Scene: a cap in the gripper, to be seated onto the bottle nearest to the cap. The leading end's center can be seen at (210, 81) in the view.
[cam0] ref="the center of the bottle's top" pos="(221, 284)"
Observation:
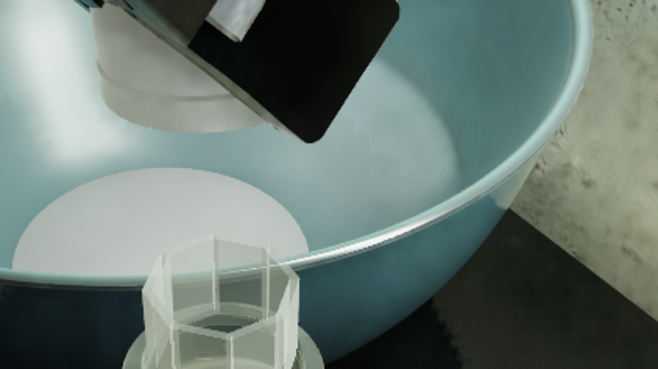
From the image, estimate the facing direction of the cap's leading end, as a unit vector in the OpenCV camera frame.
[0.03, 0.79, 0.61]
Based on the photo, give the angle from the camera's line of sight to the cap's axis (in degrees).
63.8
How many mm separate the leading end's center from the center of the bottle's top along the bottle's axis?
35.4 mm
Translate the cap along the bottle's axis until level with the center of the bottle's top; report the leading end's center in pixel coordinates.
(214, 276)
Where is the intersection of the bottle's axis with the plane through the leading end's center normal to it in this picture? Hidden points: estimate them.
(218, 89)
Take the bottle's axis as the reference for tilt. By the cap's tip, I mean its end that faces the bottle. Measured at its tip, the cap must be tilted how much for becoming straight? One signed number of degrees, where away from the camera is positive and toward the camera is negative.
+7.8°
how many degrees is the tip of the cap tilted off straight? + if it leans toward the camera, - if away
+7.8°
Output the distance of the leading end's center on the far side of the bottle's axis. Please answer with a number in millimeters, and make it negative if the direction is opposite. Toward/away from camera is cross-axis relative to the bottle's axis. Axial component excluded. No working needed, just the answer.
1.8
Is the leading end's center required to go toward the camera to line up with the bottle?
yes
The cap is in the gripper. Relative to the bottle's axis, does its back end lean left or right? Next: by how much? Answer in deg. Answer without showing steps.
4.3° left
